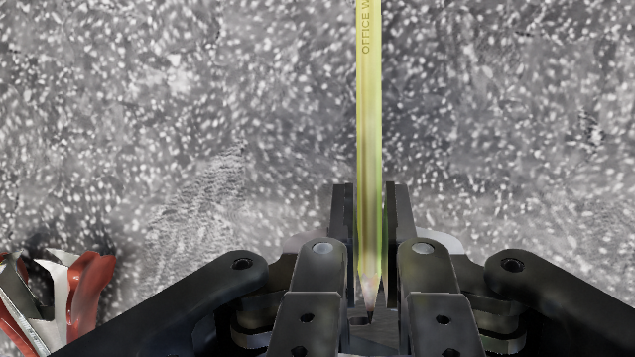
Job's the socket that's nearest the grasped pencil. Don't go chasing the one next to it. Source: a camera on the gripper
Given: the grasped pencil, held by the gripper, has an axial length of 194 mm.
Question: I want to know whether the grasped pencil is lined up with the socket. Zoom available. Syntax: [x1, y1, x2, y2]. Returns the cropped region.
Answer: [290, 207, 440, 357]
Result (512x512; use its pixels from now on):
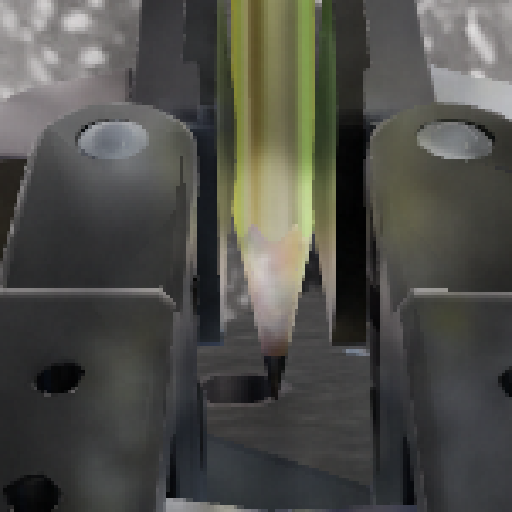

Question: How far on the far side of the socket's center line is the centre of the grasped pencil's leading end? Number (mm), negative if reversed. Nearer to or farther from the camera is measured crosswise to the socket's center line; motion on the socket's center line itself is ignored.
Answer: -3.3
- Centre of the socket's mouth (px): x=237, y=389
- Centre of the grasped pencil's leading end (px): x=275, y=399
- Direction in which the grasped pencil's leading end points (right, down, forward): [0.01, 1.00, 0.07]

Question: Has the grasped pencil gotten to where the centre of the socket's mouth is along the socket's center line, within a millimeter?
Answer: Yes
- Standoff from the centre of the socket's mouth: 0.1 mm
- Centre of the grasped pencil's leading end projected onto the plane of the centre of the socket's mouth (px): x=275, y=399
